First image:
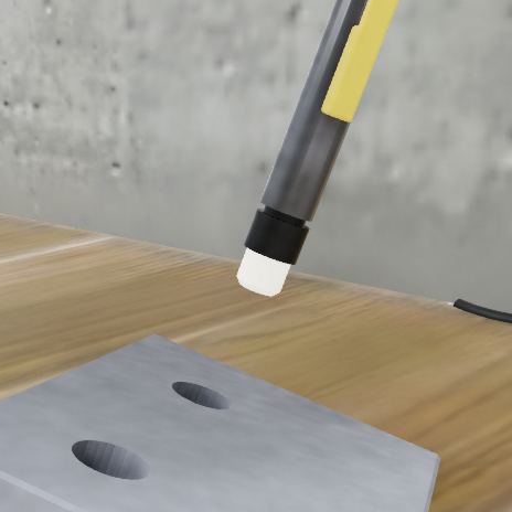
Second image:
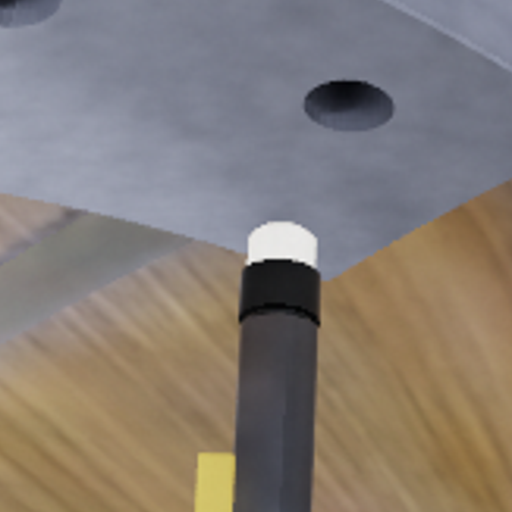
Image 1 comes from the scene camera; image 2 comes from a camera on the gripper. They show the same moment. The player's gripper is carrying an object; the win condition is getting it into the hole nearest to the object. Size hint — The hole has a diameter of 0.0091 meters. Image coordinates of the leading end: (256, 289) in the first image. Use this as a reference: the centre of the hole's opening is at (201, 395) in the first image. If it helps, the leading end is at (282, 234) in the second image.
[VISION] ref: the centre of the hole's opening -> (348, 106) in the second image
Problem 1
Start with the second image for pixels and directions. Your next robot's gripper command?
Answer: Shift the object 0.6 cm to the right. Then guide it straight in.
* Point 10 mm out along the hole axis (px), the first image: (225, 331)
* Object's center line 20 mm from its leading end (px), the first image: (311, 145)
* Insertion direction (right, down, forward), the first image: [-0.34, 0.91, 0.25]
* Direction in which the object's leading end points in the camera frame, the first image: [-0.35, 0.91, 0.23]
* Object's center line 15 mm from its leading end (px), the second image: (277, 368)
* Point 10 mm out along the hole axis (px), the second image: (348, 176)
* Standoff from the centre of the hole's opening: 1.8 cm
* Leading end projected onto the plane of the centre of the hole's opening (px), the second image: (288, 102)
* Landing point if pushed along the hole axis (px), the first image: (210, 411)
